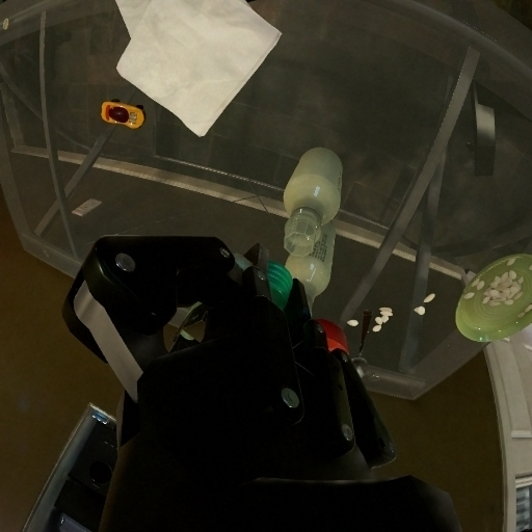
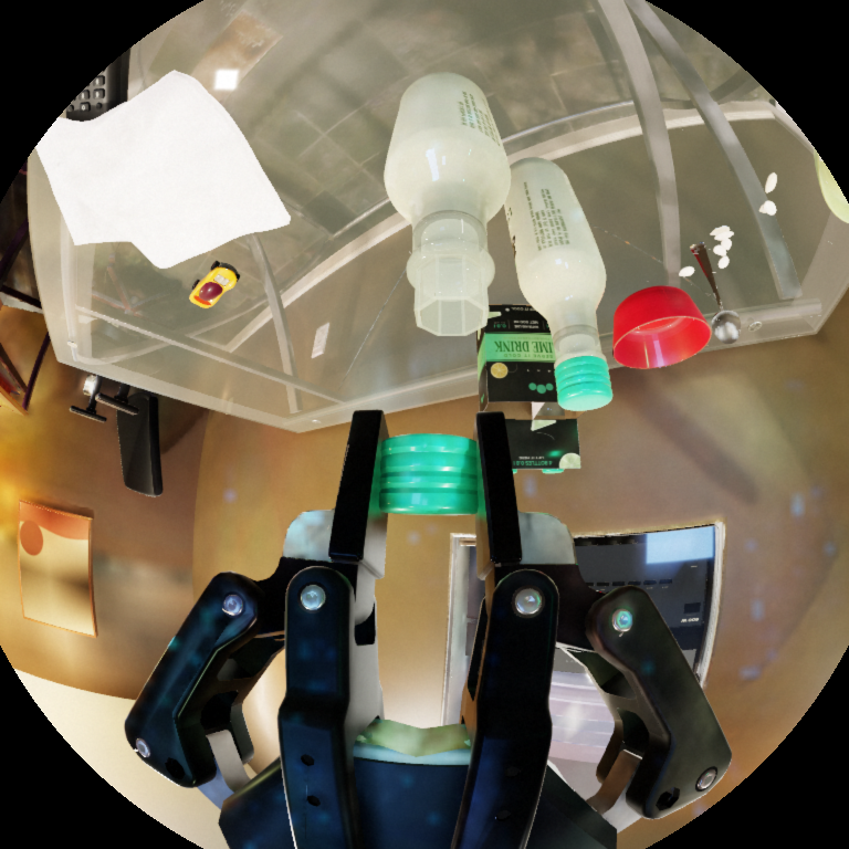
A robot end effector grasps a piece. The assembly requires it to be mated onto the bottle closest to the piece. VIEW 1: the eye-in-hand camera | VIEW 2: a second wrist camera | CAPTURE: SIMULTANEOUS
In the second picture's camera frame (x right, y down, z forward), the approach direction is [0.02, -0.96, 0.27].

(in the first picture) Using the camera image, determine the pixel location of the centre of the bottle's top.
(298,244)

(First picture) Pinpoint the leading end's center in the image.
(270,277)

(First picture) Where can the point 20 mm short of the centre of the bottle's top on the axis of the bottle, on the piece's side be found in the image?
(292,263)

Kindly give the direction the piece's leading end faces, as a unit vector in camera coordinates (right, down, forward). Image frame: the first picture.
[0.26, -0.62, 0.74]

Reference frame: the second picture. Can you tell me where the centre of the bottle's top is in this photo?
(451,317)

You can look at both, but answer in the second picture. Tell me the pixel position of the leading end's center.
(430,444)

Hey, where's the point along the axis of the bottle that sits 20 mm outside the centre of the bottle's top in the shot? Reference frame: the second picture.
(452,387)

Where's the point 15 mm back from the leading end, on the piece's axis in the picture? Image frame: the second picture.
(429,503)

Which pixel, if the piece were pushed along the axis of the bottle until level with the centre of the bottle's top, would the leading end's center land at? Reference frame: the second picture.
(432,335)

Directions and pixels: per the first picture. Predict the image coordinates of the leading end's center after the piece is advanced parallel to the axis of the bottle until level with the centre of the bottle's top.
(282,245)

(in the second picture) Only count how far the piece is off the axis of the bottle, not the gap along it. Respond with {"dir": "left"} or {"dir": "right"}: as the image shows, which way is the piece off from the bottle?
{"dir": "left"}

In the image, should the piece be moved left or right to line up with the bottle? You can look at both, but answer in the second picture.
Right

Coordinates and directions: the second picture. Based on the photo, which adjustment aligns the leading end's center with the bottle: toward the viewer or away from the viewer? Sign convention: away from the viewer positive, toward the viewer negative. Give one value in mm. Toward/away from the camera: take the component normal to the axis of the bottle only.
-9.3

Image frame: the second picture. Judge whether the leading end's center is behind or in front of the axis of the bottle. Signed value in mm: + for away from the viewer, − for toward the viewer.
9.3

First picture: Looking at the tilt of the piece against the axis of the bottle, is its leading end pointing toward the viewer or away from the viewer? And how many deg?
Toward, 0.2 degrees
